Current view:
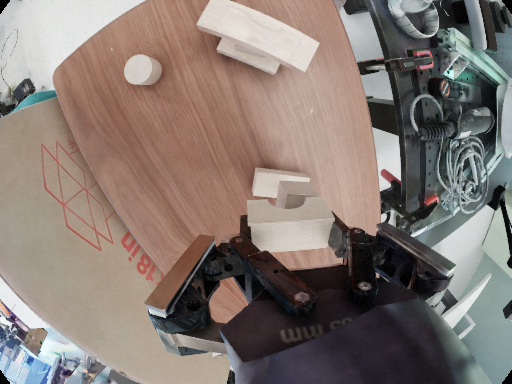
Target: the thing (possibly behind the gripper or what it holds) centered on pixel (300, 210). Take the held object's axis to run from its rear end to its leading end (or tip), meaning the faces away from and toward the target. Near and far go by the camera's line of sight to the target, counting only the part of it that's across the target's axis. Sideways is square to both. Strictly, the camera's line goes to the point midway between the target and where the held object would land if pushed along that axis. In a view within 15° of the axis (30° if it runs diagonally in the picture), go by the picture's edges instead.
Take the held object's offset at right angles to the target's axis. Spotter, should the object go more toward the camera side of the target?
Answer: No

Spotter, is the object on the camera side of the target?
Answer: Yes

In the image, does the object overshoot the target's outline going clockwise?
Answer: No.

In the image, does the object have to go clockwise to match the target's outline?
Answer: Yes.

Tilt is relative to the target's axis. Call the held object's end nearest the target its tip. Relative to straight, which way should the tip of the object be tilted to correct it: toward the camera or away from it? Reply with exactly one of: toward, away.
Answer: away

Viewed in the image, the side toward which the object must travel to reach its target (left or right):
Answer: Right

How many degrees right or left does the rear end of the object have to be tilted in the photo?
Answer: 5° right.

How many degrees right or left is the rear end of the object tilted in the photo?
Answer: 5° left.
